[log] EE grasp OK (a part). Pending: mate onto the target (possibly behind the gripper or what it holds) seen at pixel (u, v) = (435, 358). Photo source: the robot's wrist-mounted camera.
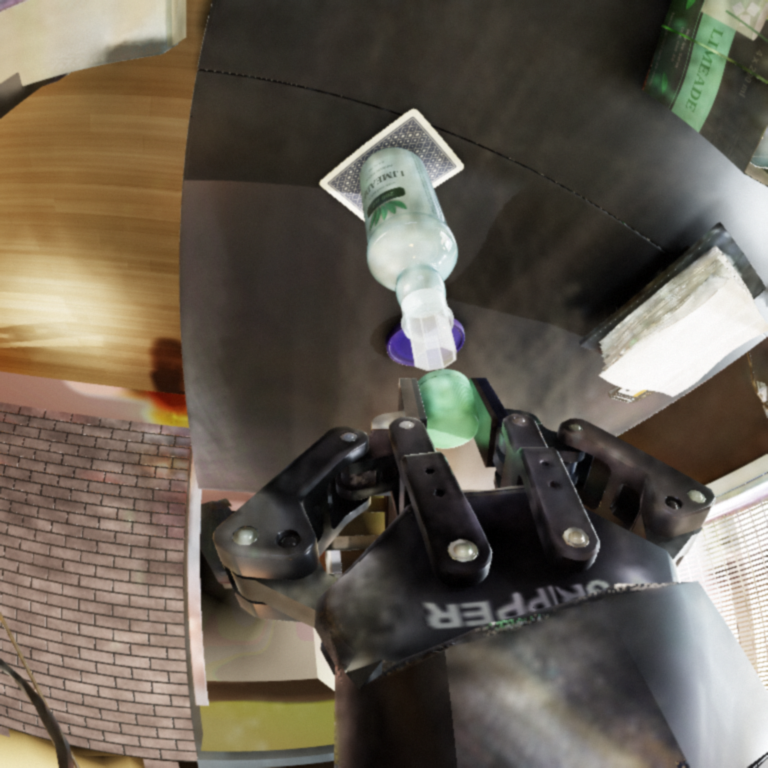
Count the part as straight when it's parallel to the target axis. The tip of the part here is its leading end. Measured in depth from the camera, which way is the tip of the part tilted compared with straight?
Away from the camera

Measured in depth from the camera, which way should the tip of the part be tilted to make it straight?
Toward the camera

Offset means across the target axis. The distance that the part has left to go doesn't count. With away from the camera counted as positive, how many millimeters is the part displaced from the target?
1.9 mm

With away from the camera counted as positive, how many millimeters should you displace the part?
-1.9 mm
